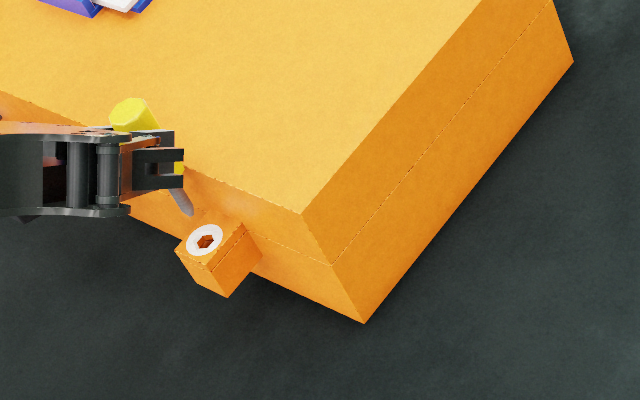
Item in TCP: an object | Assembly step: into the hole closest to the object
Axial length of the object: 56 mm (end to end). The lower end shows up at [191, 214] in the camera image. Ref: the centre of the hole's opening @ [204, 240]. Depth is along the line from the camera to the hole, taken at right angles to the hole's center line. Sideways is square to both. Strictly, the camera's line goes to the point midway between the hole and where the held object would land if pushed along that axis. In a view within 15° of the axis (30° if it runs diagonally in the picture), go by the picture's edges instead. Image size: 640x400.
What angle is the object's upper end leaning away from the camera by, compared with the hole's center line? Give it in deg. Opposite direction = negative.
1

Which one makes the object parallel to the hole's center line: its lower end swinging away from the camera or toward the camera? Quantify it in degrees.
Away, 1 degree

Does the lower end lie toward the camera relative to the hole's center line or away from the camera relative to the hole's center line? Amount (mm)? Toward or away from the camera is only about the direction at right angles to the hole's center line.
Away, 8 mm

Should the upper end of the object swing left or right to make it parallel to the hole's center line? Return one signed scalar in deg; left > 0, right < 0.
1

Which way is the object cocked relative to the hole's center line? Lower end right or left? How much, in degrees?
Left, 1 degree
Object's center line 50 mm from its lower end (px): [133, 122]
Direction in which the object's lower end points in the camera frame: [0.35, 0.66, 0.66]
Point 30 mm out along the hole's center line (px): [169, 188]
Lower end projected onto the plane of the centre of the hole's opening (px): [199, 226]
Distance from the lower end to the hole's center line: 8 mm
